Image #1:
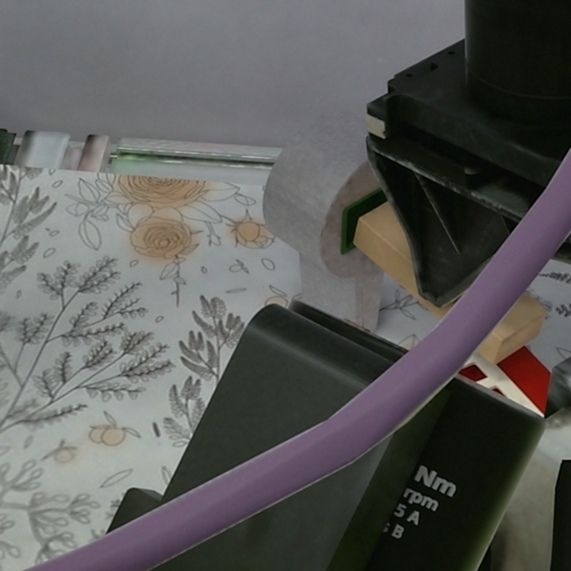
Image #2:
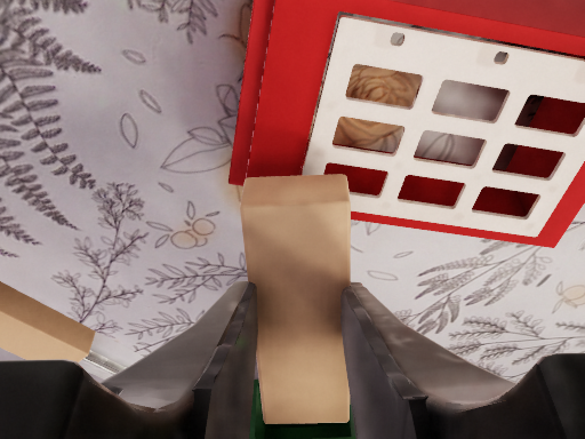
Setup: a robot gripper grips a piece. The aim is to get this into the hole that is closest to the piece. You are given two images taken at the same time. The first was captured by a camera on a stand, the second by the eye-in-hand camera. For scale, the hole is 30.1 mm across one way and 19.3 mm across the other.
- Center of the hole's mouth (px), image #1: x=374, y=213
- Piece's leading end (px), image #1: x=378, y=216
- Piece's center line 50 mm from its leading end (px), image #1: x=471, y=296
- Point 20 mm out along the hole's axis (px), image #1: x=412, y=237
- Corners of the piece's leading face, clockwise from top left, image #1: x=357, y=217, x=405, y=190, x=398, y=216, x=351, y=243
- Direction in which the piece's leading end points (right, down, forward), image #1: [-0.67, -0.60, 0.44]
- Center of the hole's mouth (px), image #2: x=304, y=409
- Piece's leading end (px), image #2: x=306, y=405
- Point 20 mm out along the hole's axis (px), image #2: x=301, y=371
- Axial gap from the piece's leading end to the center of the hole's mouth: 2.8 mm
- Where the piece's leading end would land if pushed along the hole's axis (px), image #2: x=306, y=410
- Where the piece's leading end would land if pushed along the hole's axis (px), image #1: x=373, y=213
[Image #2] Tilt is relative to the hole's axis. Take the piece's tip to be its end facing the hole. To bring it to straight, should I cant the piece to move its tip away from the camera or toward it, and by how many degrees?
Tip away from the camera, 9.3°
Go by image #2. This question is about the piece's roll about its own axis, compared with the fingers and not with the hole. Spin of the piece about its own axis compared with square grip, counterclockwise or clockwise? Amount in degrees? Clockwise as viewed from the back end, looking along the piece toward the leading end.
Clockwise, 1.2 degrees
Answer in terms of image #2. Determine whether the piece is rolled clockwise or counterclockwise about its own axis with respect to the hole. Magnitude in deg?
Clockwise, 0.8 degrees
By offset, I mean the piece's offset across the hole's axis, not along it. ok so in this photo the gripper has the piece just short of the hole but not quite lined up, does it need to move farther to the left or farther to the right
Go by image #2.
farther to the left
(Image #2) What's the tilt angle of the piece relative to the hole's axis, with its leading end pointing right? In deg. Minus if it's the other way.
-1.1
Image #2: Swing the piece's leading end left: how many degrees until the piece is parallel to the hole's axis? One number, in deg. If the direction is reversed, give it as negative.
-1.1
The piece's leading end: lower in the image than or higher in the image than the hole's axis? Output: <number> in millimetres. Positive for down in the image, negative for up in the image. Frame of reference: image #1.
0.3
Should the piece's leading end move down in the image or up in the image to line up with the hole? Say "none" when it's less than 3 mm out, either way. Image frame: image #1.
none
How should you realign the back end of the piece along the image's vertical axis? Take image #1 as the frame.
Tilt it up
